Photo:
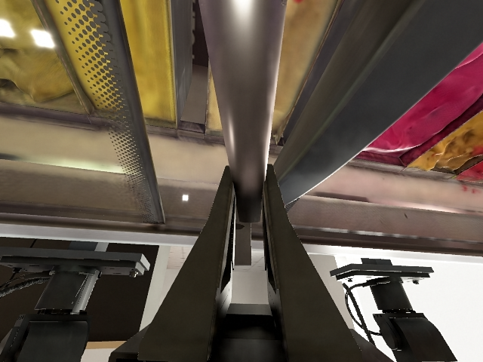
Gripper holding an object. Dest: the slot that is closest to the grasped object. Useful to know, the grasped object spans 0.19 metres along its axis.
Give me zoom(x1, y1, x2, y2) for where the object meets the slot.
zoom(190, 150, 310, 270)
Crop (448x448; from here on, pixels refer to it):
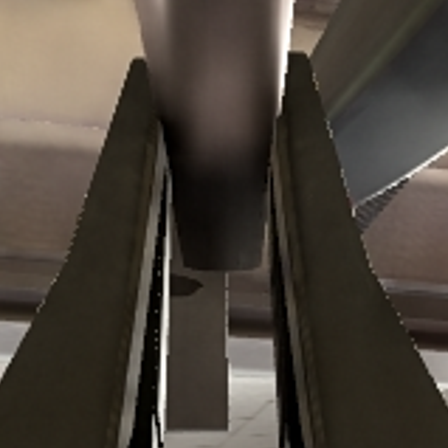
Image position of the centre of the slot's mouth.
[164, 284]
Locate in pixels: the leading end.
[222, 264]
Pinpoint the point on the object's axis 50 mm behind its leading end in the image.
[218, 163]
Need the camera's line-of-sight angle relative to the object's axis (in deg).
17 degrees
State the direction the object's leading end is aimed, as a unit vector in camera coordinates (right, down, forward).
[0.05, 0.49, 0.87]
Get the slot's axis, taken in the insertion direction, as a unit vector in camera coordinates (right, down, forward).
[-0.19, 0.36, 0.91]
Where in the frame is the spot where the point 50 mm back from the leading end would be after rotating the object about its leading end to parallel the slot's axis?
[300, 208]
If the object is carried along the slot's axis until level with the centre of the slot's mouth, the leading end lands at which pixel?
[205, 276]
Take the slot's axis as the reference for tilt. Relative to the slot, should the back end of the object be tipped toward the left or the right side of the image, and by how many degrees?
Toward the right side, 14 degrees
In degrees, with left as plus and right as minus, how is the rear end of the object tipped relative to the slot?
+14°
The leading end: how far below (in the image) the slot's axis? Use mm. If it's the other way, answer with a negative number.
-2.1
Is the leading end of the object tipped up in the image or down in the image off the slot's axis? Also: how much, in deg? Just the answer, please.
down, 8 degrees
